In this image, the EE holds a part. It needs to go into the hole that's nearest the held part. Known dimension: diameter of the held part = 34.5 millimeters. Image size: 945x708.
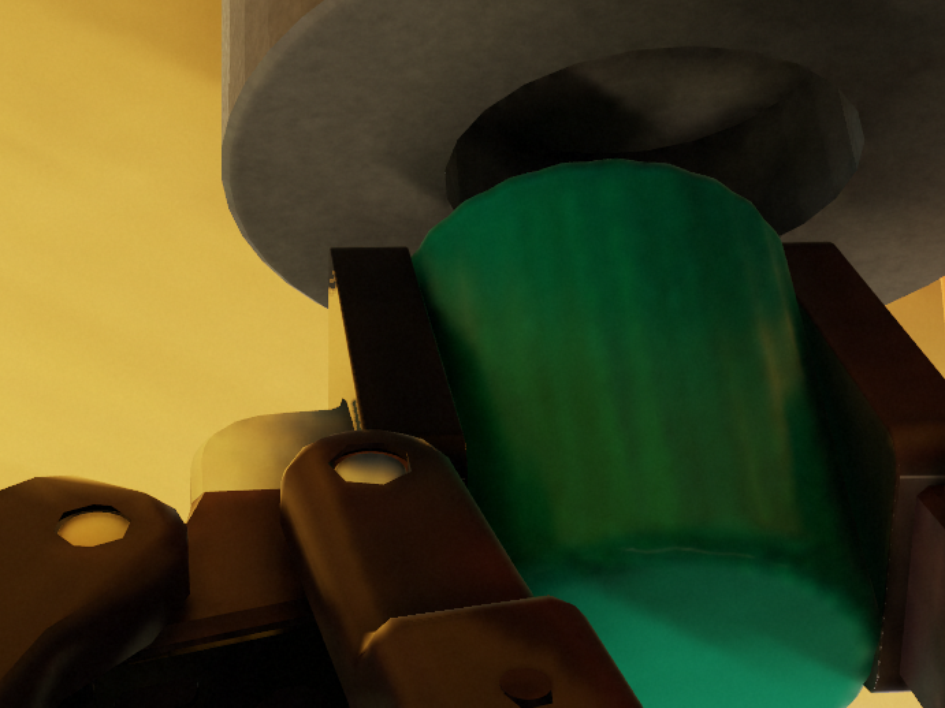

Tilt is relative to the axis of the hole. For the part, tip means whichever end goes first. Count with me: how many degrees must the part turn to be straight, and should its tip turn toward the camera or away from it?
13 degrees, toward the camera.
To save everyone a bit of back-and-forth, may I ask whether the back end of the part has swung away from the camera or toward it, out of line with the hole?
Toward
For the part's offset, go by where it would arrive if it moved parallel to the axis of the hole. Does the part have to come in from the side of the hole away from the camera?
Yes
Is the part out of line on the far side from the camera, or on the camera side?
On the far side from the camera, 3.0 mm.
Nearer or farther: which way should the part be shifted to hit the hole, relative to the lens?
Nearer
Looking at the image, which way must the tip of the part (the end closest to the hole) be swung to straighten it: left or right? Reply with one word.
right
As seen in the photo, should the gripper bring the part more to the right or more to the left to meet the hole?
It should bring it more to the right.
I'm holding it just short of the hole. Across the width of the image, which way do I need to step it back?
To the right.
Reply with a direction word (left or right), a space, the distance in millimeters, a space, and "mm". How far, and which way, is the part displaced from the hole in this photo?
left 7.0 mm
